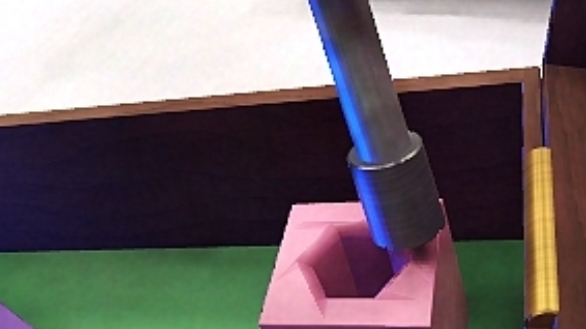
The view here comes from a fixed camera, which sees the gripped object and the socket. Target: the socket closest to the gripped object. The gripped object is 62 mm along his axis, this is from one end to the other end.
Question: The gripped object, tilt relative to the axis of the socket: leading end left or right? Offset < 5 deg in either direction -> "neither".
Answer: neither

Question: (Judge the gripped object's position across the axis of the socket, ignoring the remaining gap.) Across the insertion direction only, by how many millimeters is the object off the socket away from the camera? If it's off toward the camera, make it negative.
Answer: -2.2 mm

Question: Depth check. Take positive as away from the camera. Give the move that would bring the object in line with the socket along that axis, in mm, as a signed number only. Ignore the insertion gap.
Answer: +2.2

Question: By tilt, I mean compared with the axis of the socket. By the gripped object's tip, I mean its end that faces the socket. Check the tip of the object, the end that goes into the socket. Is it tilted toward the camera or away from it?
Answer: Toward the camera

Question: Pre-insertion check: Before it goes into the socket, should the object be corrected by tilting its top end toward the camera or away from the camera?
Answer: Its top end should be tilted 12° toward the camera.
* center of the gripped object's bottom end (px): (408, 229)
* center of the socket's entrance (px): (353, 258)
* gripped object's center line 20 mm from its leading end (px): (372, 111)
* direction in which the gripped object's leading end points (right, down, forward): [0.31, 0.92, 0.25]
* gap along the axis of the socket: 4.9 mm
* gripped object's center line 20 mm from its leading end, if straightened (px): (381, 125)
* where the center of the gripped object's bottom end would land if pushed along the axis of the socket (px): (415, 252)
